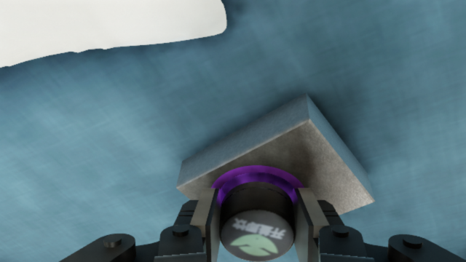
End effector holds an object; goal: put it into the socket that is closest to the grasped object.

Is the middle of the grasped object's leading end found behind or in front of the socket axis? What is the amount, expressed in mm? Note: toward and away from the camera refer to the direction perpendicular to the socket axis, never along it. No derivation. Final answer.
0.0 mm
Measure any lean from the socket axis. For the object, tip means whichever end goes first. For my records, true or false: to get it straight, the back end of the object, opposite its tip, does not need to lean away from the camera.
False
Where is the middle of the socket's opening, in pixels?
(257, 200)
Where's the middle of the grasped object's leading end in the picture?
(257, 209)
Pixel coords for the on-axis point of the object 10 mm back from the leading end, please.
(257, 227)
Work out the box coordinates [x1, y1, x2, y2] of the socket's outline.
[218, 172, 297, 224]
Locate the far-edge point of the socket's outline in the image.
(257, 224)
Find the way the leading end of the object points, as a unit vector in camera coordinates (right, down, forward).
[0.06, -0.52, 0.86]
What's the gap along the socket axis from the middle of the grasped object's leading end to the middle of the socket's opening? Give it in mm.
5.1 mm
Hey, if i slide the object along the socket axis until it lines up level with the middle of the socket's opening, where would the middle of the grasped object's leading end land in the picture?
(257, 200)
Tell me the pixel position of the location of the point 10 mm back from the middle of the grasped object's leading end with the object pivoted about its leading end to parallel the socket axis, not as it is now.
(256, 229)
